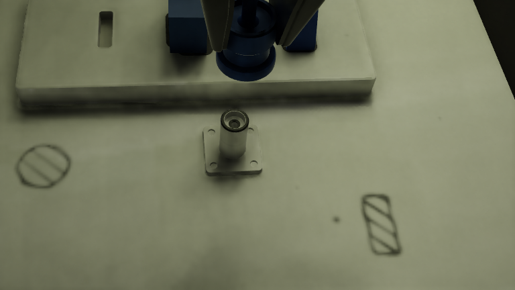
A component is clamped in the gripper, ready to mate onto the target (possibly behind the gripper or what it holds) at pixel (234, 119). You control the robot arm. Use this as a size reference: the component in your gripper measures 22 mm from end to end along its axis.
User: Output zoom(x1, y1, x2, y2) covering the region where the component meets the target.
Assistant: zoom(80, 0, 360, 280)
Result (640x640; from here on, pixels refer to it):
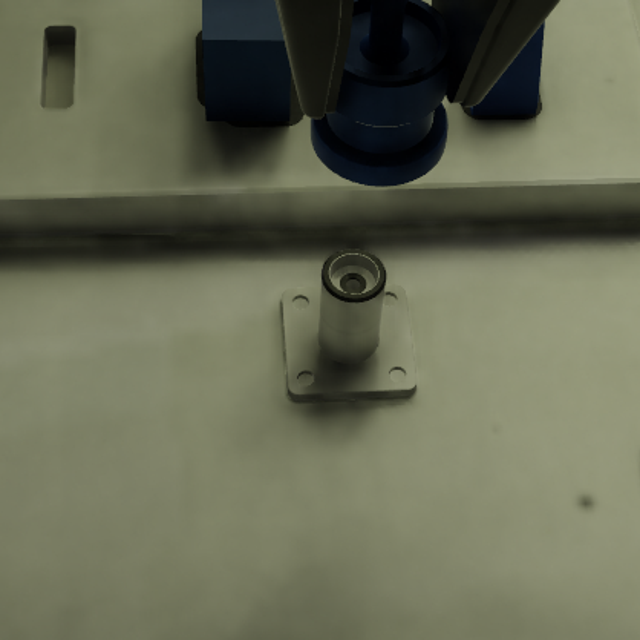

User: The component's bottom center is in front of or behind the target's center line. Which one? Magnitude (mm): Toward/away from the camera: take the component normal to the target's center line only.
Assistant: 4.7 mm in front

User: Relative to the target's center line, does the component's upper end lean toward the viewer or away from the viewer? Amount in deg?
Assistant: 0.5° away

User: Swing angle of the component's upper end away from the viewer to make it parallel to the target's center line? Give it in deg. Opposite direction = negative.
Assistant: -0.5
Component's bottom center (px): [378, 138]
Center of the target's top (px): [354, 273]
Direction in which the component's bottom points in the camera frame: [-0.07, 0.56, 0.83]
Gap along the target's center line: 31.4 mm
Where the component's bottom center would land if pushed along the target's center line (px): [361, 304]
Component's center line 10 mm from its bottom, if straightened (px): [384, 72]
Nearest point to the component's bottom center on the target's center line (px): [368, 105]
